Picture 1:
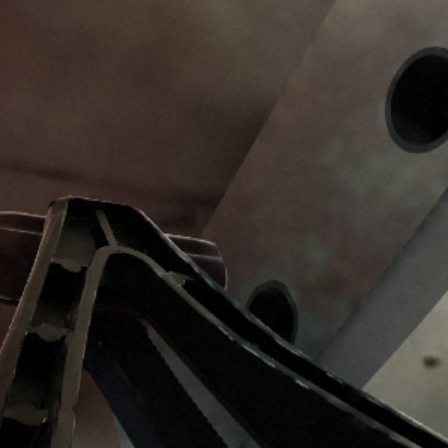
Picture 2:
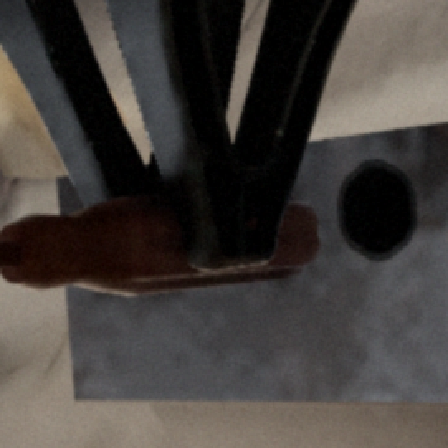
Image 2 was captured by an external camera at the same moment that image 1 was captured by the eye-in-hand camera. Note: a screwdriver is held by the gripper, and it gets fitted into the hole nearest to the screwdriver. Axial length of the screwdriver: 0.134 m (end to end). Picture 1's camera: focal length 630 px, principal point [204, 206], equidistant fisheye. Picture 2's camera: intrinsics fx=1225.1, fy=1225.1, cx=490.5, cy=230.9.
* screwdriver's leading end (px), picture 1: [213, 283]
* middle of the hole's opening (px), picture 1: [267, 326]
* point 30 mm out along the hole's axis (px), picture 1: [118, 313]
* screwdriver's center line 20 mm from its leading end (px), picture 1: [104, 270]
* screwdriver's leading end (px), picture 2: [295, 234]
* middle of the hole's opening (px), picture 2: [376, 210]
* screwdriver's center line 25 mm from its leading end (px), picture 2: [185, 242]
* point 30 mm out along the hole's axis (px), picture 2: [256, 216]
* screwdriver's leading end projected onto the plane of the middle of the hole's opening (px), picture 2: [348, 230]
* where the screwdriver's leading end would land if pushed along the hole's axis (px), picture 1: [278, 290]
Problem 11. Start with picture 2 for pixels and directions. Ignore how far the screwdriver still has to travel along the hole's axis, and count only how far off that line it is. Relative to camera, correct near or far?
Near
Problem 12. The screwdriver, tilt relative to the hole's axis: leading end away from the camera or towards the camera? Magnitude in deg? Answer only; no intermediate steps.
1° away
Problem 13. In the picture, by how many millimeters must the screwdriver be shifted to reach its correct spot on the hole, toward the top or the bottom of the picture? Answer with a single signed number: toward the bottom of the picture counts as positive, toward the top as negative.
-3 mm
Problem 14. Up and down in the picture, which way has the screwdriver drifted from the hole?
Down
